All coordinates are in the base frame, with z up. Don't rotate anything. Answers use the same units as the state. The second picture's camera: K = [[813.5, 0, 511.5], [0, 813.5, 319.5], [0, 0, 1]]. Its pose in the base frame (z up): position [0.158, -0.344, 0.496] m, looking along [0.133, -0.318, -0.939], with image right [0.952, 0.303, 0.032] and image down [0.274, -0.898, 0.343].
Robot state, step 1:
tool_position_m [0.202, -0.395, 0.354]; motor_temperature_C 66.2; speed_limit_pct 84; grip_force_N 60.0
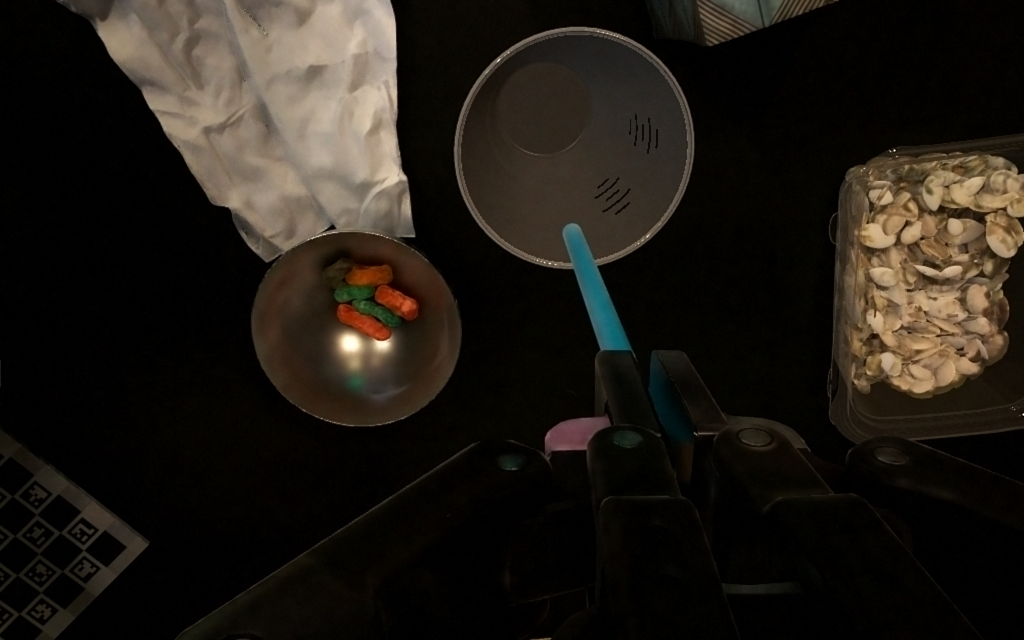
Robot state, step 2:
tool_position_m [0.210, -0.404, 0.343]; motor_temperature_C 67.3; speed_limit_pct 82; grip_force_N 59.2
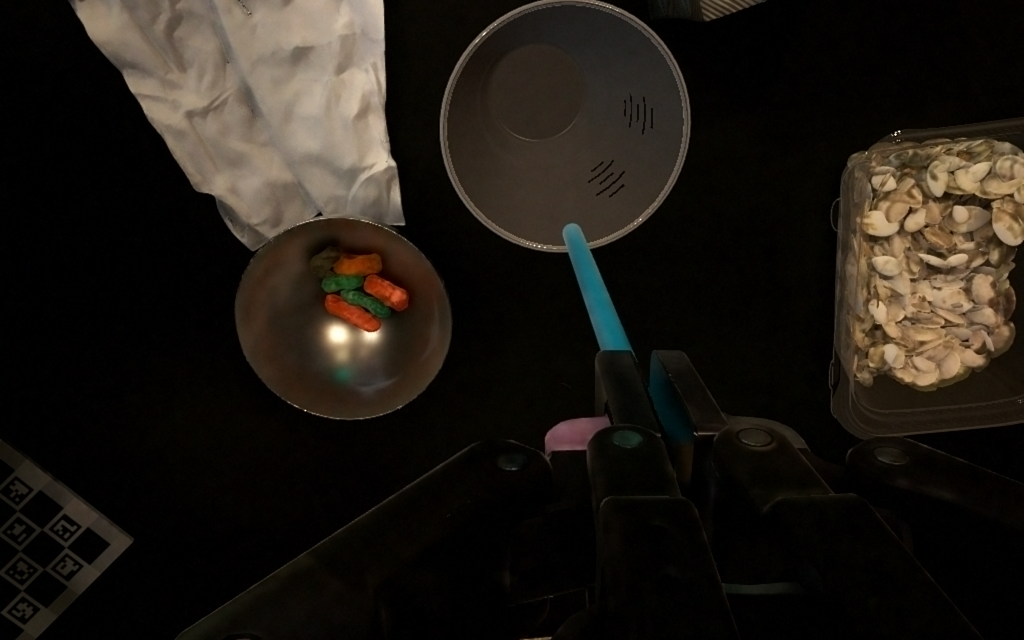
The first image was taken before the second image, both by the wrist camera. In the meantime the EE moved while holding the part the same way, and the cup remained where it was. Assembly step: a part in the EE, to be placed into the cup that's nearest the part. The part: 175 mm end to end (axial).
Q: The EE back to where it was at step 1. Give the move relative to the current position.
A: [-0.008, 0.009, 0.011]
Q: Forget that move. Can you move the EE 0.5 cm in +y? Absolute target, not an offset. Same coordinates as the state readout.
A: [0.210, -0.399, 0.343]
